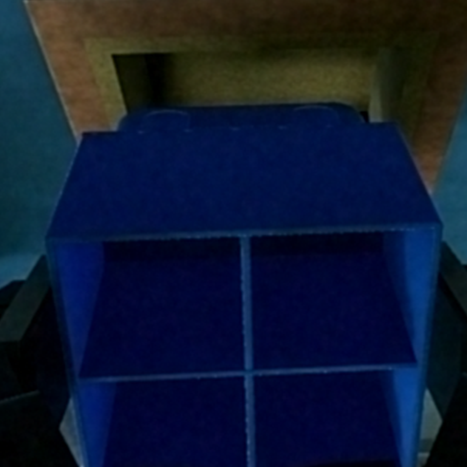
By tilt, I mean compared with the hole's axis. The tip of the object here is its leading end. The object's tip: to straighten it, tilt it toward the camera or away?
Toward, by 28°.
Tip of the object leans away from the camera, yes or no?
Yes
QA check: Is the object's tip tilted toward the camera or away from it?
The tip is tilted 28° away from the camera.
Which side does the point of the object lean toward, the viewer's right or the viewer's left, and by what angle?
The viewer's left, 2°
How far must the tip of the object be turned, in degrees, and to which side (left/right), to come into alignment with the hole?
2 degrees, right
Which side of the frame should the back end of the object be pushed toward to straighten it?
Left
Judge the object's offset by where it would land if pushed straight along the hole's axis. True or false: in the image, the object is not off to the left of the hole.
False
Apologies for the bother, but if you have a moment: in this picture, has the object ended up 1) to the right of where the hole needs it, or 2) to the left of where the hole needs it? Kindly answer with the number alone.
2
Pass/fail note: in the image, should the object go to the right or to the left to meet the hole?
To the right
